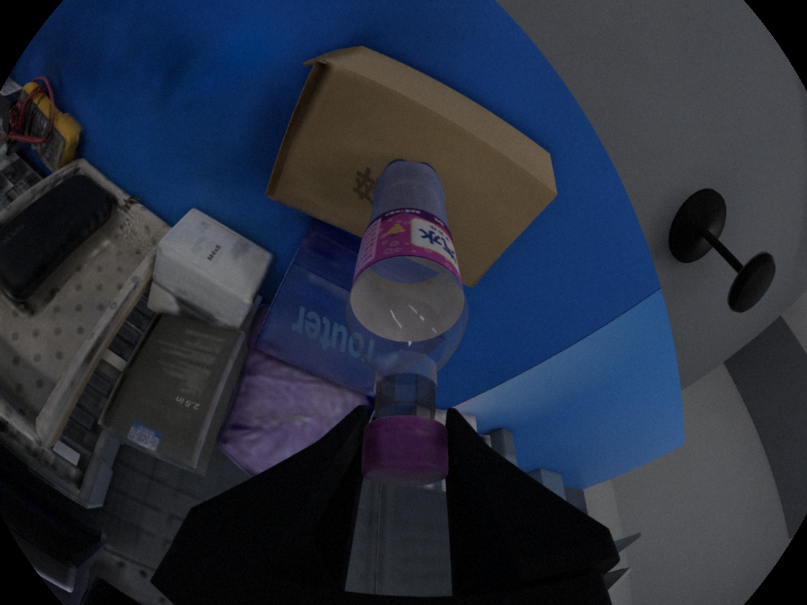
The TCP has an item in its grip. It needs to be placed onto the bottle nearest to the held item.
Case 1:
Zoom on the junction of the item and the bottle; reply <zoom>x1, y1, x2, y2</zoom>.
<zoom>330, 370, 460, 500</zoom>
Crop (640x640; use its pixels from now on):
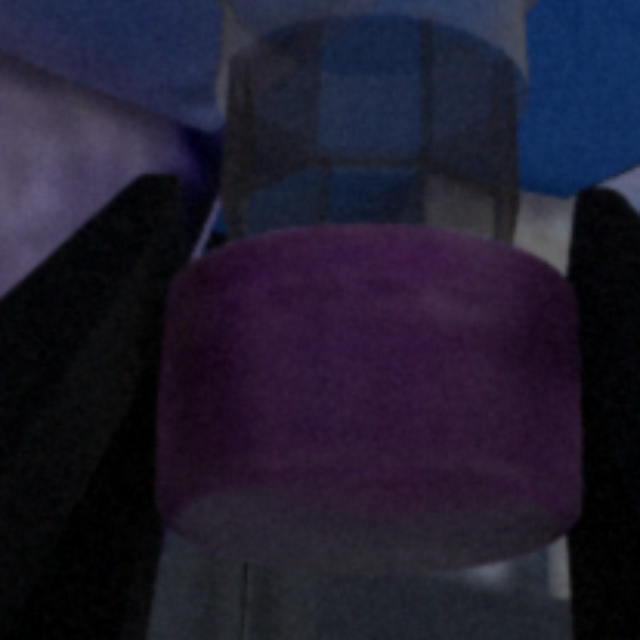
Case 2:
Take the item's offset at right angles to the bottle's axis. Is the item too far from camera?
No
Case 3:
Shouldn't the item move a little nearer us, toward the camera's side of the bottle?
No
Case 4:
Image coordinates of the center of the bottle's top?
(370, 227)
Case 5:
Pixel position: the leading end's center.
(371, 311)
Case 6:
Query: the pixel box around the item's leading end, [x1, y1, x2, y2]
[164, 220, 578, 383]
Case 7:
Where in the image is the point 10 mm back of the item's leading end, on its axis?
(369, 438)
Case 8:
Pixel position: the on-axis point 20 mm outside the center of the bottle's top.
(366, 466)
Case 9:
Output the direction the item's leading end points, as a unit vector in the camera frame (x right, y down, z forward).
[0.02, -0.68, 0.73]
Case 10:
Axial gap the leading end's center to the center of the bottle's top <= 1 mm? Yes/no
no
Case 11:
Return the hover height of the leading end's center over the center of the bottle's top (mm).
10
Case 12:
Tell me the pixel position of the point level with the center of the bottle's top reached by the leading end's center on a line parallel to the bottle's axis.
(372, 198)
